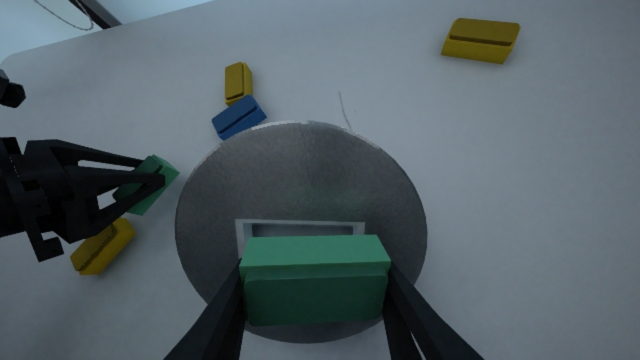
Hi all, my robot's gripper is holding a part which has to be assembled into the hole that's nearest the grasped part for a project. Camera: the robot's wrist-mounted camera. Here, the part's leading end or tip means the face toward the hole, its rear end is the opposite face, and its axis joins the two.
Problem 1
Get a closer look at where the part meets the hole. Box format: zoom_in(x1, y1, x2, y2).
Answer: zoom_in(170, 60, 470, 360)
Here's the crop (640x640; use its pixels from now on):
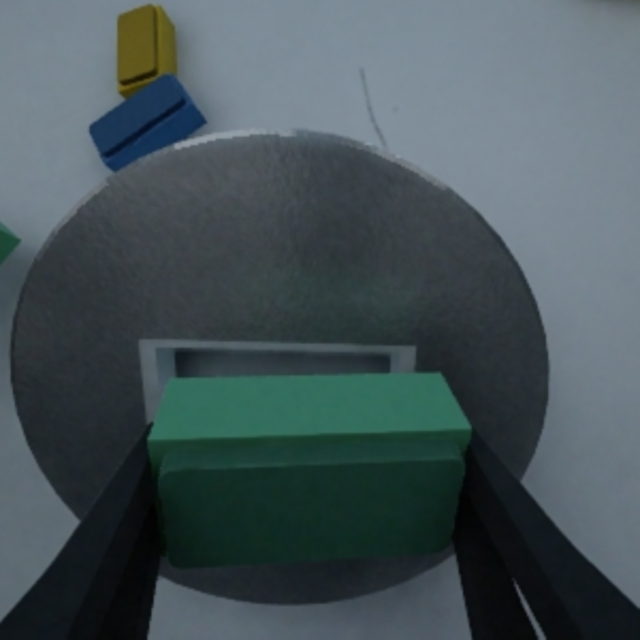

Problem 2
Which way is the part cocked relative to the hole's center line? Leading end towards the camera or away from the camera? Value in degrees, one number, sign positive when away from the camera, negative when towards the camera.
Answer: -4

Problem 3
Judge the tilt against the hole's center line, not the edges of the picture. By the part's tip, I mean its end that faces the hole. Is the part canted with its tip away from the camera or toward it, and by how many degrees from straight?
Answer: Tip toward the camera, 4°

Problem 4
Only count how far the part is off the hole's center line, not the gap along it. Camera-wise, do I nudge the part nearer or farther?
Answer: farther

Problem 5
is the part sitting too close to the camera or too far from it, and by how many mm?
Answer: too close to the camera, 7.2 mm

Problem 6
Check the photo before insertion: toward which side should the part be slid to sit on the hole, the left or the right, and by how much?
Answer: The left, 8.6 mm

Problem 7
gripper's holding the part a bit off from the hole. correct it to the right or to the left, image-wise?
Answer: to the left

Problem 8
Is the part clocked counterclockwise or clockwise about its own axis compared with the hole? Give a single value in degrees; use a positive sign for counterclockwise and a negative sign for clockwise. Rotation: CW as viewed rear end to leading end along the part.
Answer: -1

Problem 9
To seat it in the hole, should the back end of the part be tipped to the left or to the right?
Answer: left

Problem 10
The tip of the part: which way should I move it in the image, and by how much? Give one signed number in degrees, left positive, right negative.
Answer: -7°
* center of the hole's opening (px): (277, 406)
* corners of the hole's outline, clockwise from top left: (155, 346), (399, 353), (391, 462), (164, 455)
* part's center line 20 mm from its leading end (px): (313, 498)
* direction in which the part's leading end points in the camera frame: [-0.09, -0.36, 0.93]
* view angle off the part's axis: 42 degrees
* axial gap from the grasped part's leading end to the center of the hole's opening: 0.0180 m
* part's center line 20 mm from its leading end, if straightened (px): (302, 491)
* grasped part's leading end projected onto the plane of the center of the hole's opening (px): (310, 388)
